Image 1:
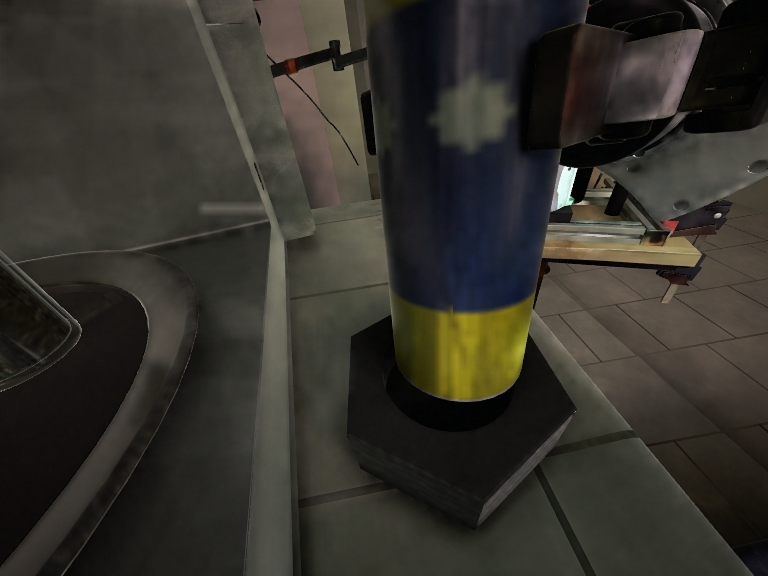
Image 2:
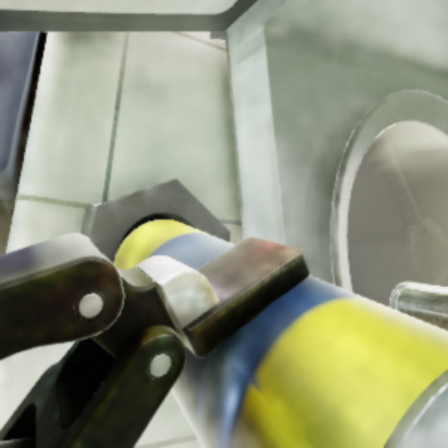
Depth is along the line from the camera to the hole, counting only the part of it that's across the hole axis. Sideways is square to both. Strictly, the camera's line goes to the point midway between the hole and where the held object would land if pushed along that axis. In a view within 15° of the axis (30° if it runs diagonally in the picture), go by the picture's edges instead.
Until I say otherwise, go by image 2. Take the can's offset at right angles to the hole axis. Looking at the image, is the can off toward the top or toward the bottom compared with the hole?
It's off toward the bottom of the image.
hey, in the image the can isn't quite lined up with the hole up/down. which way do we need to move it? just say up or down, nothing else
up
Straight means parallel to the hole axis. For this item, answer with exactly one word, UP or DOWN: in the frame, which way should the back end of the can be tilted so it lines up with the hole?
UP
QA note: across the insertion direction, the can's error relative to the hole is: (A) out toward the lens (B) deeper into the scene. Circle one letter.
A
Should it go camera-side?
No.
